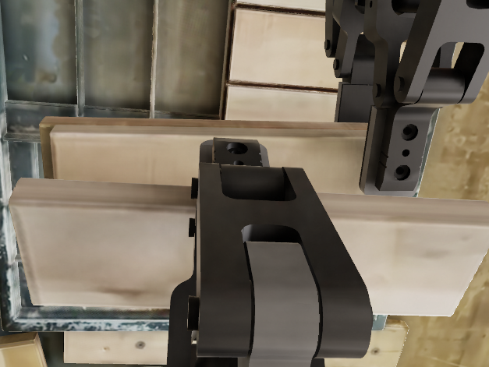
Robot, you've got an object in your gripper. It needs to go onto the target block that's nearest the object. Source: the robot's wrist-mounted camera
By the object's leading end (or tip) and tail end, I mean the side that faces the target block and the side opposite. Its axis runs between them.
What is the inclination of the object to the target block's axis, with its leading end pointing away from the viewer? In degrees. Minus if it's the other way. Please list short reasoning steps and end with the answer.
If it were straight, the object would be seen about 31° from end-on
It's seen about 45° from end-on
Its tail end leans 45 - 31 = 14° away from the viewer, so its leading end points toward the viewer
=> -14
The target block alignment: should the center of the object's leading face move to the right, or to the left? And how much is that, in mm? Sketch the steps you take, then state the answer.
Leading end at (255, 240), target block at (235, 188)
Gap along the axis ≈ 45.0 mm
Pushed straight on, it lands at (239, 188)
Its miss has a component of 4.6 px to the right
Scale that way ≈ 2.39 px/mm
Offset = 4.6 / 2.39 = 1.9 mm
=> 1.9 mm left
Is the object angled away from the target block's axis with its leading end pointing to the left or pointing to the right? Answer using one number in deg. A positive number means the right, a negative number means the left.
8
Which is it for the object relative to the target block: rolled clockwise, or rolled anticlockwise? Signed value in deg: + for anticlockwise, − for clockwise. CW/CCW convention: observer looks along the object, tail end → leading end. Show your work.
Across its leading end, its midline runs from (31, 231) to (461, 249)
Matched to the target block, that would run from (32, 234) to (463, 246)
So it's rolled about 1° clockwise
=> -1
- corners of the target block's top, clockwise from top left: (48, 132), (409, 137), (391, 236), (58, 240)
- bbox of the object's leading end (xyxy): [19, 175, 487, 291]
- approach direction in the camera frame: [-0.13, -0.39, 0.91]
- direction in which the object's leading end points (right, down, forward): [-0.04, -0.62, 0.78]
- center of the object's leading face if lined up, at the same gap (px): (249, 241)
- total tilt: 16°
